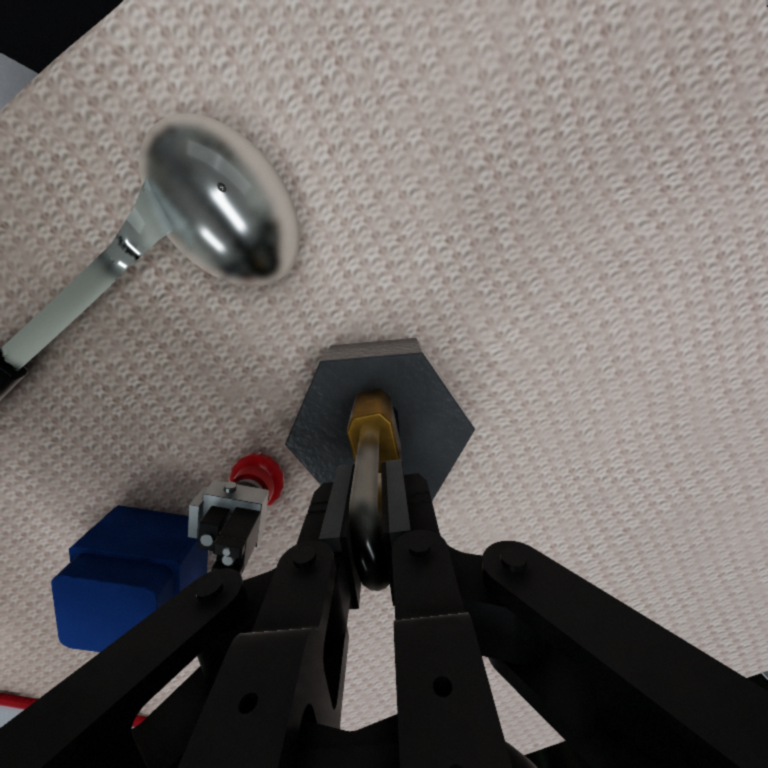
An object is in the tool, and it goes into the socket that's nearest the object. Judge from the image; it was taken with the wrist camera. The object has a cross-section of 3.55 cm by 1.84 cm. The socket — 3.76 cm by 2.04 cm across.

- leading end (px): (377, 424)
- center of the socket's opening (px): (379, 437)
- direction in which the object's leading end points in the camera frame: [0.00, -0.29, 0.96]
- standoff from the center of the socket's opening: 2.4 mm
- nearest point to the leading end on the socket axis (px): (379, 439)
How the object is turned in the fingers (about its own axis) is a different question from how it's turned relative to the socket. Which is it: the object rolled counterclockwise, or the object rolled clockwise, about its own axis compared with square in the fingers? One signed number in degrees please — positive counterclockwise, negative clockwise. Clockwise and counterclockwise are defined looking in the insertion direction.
5
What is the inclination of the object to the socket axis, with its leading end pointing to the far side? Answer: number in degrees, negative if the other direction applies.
1
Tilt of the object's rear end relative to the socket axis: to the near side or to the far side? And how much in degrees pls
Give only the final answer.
1 degree to the near side
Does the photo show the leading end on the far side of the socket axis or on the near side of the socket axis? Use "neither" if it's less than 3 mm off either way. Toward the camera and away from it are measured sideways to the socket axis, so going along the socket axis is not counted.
near side
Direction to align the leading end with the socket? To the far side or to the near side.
far side
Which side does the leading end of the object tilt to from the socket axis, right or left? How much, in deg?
0 degrees
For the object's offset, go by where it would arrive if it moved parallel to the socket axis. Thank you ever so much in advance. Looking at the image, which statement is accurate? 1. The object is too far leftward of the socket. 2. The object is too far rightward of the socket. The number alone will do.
1
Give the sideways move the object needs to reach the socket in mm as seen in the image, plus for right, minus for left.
+1.3 mm
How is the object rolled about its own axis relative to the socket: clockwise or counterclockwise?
counterclockwise
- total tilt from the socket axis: 1 degree
